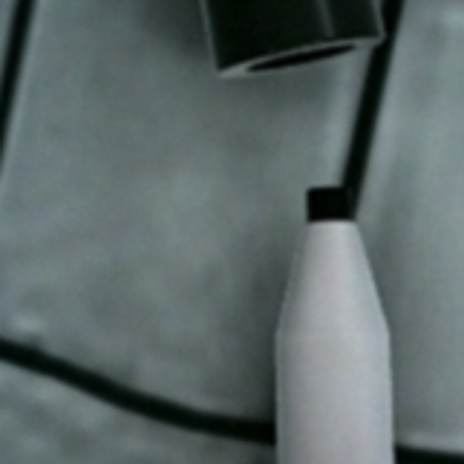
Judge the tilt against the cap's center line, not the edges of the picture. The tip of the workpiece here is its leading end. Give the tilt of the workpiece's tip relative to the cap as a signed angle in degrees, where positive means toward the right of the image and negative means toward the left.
+10°
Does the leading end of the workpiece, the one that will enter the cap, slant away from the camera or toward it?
away
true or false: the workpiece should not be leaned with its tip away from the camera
true
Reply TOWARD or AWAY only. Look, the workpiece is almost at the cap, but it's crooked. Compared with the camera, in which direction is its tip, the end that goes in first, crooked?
AWAY
